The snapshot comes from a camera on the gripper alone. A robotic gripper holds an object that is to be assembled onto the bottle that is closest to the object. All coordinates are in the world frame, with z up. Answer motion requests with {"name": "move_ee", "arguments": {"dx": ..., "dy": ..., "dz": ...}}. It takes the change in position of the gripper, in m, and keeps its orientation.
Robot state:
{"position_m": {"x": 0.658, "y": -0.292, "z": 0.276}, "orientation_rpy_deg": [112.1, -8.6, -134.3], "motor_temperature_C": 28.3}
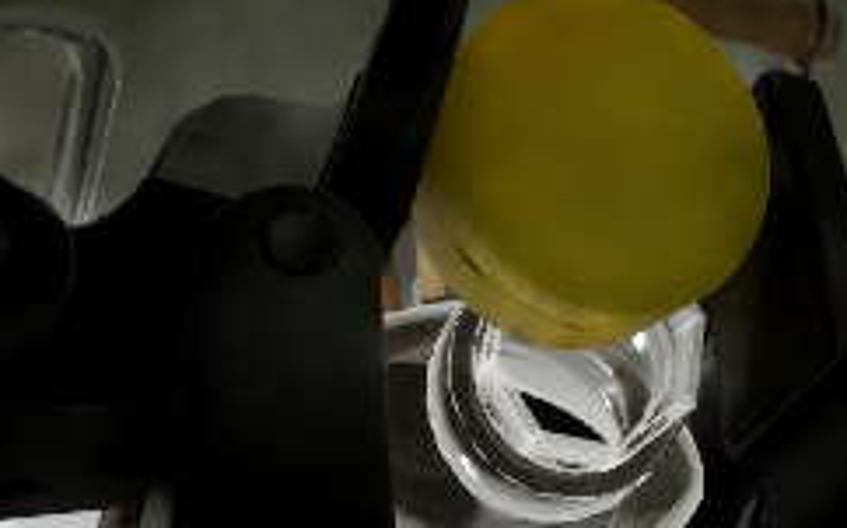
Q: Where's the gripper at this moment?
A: {"x": 0.658, "y": -0.292, "z": 0.276}
